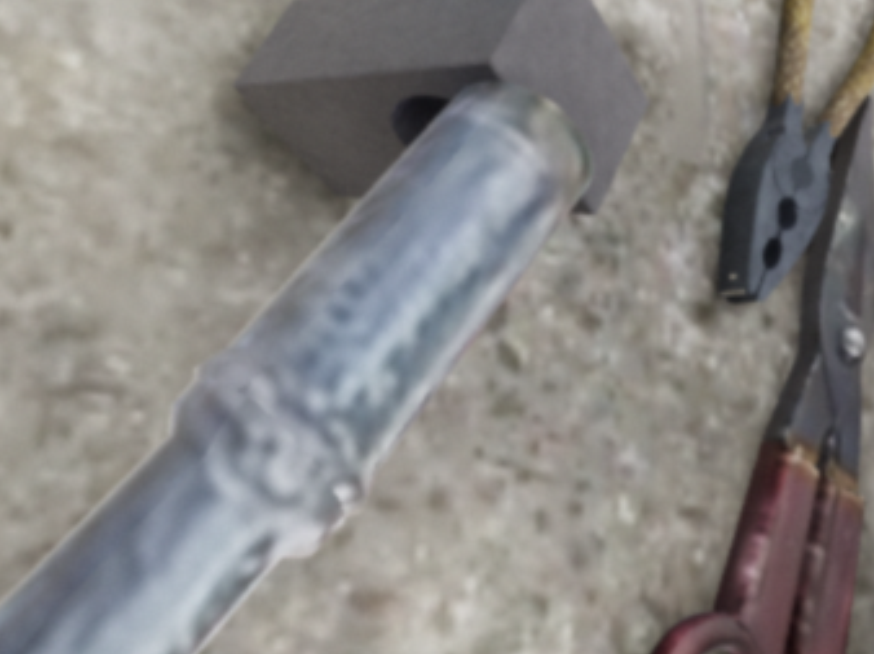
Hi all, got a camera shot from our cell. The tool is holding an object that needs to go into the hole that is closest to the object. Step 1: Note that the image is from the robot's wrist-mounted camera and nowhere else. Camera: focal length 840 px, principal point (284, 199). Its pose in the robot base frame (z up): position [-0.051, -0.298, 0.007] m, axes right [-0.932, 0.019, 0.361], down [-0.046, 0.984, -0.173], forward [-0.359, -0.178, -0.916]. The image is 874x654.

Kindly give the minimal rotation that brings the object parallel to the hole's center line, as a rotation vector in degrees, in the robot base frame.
[-3, 2, 11]

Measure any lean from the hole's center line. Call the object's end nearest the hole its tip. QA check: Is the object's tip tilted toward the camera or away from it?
The tip is tilted 8° away from the camera.

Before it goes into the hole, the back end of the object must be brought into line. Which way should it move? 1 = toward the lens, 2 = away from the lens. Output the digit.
2

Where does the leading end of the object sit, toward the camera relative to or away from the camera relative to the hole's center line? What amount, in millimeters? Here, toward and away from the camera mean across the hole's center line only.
toward, 16.9 mm

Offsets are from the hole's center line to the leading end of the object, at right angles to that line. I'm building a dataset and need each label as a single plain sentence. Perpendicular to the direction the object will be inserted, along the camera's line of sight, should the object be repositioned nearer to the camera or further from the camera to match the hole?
It should be repositioned further from the camera.

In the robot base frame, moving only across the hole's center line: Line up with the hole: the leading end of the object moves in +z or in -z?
-z

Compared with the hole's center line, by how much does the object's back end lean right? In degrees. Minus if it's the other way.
-9

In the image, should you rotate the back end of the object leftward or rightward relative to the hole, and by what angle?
Rightward, 9°

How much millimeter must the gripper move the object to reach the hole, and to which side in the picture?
10.6 mm to the left

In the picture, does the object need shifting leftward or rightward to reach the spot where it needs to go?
It needs shifting leftward.
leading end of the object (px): (517, 145)
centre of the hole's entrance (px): (456, 144)
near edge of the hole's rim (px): (473, 108)
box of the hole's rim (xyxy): [390, 95, 525, 188]
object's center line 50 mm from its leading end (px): (363, 335)
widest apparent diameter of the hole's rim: 147 px
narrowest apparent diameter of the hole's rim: 73 px
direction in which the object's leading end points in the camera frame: [0.62, -0.65, 0.44]
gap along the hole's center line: 3.8 mm
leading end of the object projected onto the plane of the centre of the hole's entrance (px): (525, 129)
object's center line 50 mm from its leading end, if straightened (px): (396, 374)
